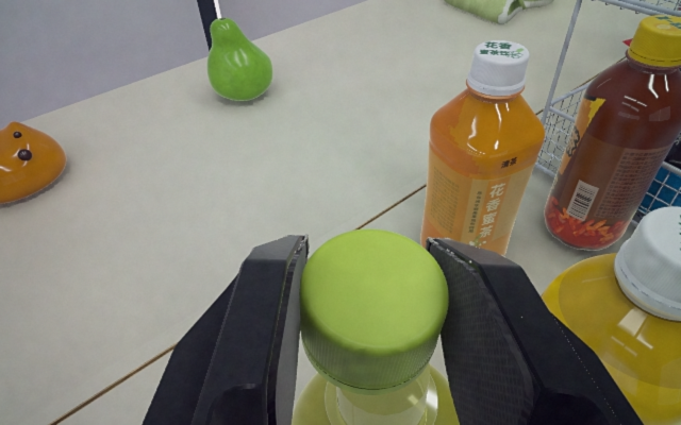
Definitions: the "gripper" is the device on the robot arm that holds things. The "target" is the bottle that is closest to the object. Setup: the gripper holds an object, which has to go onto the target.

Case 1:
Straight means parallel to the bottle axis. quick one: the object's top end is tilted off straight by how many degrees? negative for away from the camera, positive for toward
+2°
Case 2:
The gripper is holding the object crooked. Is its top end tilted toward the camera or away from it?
toward
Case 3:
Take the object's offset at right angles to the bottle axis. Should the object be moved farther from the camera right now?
Yes
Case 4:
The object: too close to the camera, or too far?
Too close
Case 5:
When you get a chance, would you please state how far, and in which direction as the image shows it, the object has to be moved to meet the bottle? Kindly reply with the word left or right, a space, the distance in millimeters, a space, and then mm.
right 3 mm
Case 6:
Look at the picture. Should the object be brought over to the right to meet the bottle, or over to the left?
right
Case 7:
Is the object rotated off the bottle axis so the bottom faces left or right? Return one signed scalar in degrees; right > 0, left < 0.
-5
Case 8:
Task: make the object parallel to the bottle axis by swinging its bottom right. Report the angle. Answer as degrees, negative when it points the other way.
+5
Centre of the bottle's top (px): [382, 366]
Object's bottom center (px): [367, 329]
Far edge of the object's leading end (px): [368, 275]
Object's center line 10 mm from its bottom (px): [371, 304]
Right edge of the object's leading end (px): [434, 333]
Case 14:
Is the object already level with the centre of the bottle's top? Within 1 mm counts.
No
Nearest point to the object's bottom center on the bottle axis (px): [383, 323]
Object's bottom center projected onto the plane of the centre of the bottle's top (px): [368, 372]
